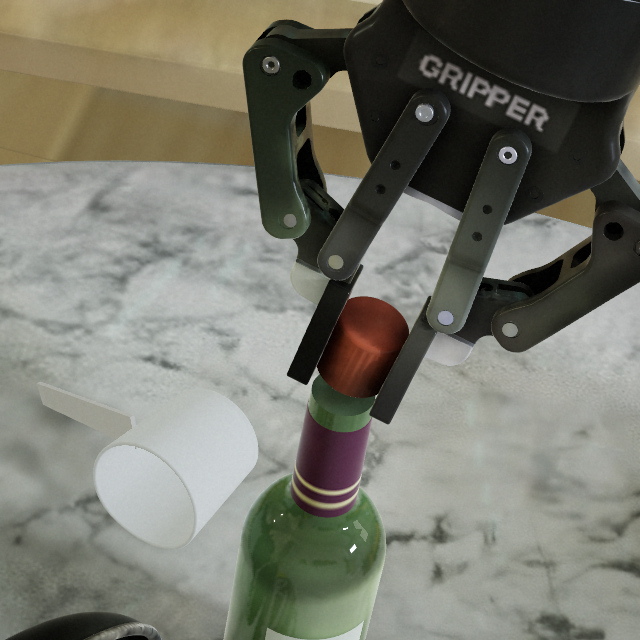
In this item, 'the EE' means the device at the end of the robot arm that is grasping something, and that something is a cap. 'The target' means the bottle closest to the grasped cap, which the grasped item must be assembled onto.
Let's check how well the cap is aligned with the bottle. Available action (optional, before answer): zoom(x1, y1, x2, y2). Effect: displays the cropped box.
zoom(270, 260, 440, 430)
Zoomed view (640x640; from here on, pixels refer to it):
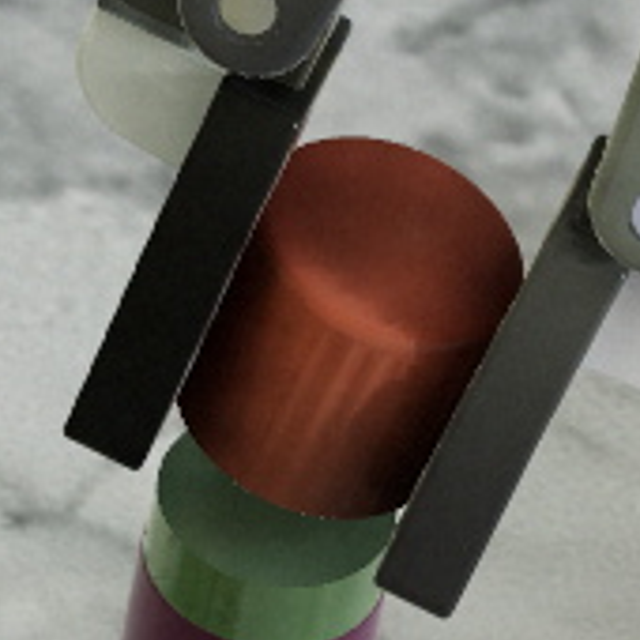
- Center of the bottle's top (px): (277, 496)
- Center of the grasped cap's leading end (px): (308, 410)
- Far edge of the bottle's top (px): (294, 409)
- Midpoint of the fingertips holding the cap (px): (277, 473)
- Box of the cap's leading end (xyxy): [171, 301, 444, 522]
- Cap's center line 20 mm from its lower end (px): (384, 252)
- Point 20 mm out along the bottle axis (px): (309, 330)
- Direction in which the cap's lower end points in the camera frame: [-0.30, 0.66, 0.69]
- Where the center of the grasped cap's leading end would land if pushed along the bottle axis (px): (293, 486)
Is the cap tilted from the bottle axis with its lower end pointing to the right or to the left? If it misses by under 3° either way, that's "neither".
Left
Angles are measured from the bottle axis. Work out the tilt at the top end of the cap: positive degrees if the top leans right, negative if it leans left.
+10°
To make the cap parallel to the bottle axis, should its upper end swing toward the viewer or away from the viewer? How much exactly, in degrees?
0°
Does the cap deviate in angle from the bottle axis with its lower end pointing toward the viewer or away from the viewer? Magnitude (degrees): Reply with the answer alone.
0°
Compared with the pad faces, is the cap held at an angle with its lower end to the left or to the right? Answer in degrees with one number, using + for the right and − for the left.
0
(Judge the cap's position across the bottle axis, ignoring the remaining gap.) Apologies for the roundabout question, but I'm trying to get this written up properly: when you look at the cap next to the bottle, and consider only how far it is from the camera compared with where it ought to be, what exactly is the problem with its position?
It's too far from the camera
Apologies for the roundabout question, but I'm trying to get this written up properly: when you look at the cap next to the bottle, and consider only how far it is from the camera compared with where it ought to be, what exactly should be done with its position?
Move it closer to the camera
